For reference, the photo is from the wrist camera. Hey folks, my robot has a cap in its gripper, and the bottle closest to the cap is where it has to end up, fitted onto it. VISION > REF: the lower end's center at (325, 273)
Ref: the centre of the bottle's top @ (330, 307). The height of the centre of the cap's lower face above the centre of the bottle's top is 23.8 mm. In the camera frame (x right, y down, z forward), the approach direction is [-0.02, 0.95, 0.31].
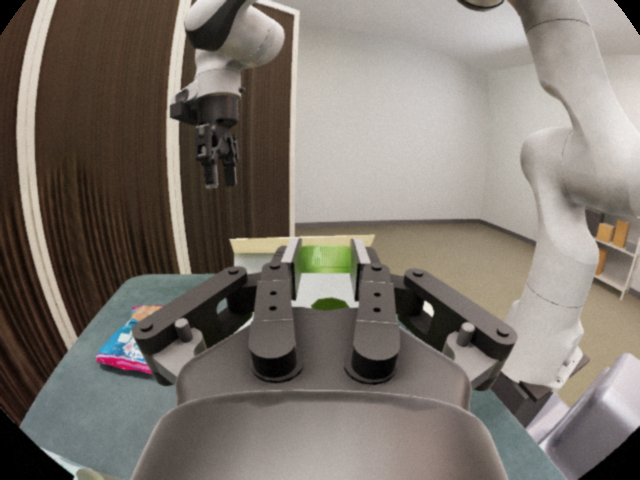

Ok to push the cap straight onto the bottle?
No. Swing the cap's rear end 24.9° towards the camera, pivoting on its lower end. Move the cap 3.8 mm right. Then guide it straight on.

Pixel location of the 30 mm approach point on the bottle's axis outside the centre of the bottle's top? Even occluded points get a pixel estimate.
(332, 263)

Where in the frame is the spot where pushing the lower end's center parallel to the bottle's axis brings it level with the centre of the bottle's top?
(324, 306)
